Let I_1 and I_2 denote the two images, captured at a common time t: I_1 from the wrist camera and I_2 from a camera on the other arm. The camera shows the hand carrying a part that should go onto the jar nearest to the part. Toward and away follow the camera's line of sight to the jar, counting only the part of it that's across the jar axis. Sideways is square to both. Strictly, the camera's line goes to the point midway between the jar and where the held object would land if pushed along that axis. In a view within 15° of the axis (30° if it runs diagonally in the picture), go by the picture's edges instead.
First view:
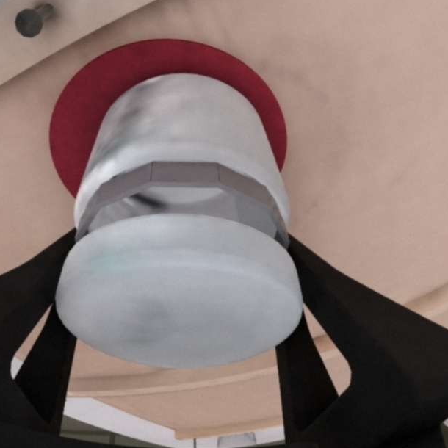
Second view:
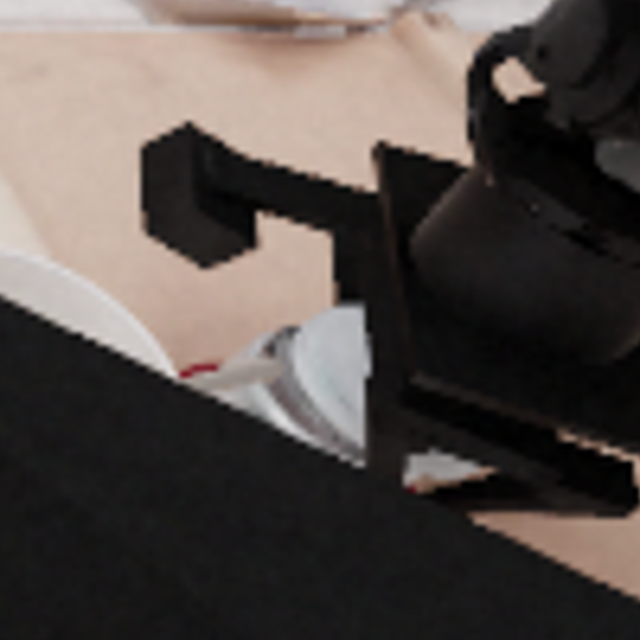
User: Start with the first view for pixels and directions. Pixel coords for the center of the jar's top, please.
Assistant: (182, 260)
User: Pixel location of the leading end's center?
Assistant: (179, 293)
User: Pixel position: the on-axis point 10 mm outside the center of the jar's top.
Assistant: (182, 293)
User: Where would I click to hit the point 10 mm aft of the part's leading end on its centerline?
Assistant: (178, 327)
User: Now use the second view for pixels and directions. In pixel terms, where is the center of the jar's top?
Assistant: (353, 389)
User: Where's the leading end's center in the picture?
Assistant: (388, 394)
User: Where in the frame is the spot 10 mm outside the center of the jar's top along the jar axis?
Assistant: (370, 376)
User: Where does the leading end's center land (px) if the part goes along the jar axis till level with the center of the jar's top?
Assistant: (379, 400)
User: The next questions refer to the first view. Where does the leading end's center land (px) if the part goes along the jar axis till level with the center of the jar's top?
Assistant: (179, 278)
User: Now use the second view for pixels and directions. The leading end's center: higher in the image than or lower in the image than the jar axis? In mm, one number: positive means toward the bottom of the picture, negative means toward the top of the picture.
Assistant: 7
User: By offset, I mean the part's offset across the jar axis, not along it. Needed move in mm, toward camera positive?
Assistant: 4 mm
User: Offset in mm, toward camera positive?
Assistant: -4 mm
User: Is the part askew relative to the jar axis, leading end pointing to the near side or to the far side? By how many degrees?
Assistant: 1° to the far side
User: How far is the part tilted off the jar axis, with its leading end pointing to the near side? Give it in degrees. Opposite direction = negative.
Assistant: -1
